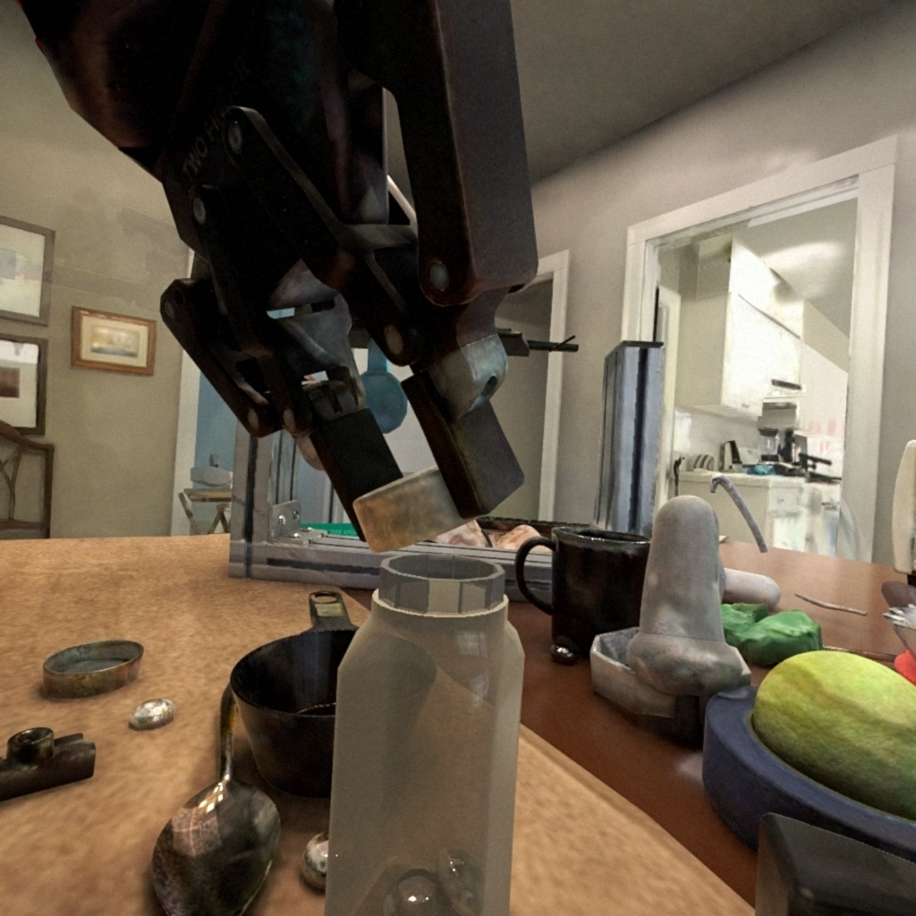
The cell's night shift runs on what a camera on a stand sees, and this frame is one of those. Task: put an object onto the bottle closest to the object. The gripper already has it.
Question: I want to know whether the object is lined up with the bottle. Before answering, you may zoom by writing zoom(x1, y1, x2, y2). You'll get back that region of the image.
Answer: zoom(290, 360, 550, 620)
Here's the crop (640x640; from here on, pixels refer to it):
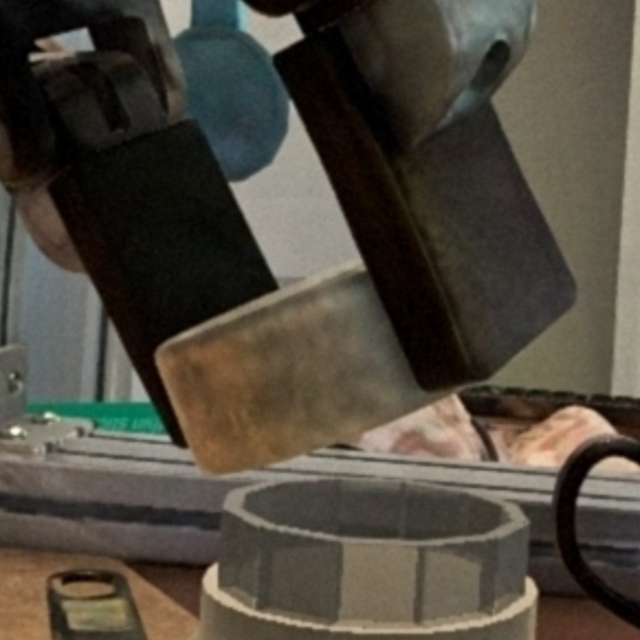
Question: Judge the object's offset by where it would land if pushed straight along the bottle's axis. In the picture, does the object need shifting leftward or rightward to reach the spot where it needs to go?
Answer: It needs shifting rightward.
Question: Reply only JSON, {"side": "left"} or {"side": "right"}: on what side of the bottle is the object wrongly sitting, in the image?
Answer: {"side": "left"}
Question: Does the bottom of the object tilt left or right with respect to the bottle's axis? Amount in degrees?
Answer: Right, 25°
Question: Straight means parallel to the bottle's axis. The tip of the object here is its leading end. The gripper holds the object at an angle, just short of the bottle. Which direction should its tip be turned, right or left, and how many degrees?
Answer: Left, 25 degrees
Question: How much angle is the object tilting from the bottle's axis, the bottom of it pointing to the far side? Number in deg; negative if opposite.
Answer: 1
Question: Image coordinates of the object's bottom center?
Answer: x=368, y=404
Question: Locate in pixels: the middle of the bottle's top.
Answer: x=375, y=505
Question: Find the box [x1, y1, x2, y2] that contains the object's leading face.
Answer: [200, 338, 534, 479]
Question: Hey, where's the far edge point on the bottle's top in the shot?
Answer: x=376, y=476
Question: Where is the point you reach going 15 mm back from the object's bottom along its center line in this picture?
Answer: x=320, y=284
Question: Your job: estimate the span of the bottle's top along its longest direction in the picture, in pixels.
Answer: 306 px
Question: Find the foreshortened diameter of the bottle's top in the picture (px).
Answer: 66 px
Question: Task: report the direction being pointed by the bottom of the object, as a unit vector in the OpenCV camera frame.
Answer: [0.36, 0.93, 0.02]
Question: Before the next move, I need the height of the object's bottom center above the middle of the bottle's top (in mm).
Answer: 12 mm
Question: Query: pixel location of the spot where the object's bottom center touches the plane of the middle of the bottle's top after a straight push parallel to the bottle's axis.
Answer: x=361, y=504
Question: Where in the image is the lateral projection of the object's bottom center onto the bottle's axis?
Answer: x=381, y=405
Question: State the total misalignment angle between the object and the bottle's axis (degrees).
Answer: 25°
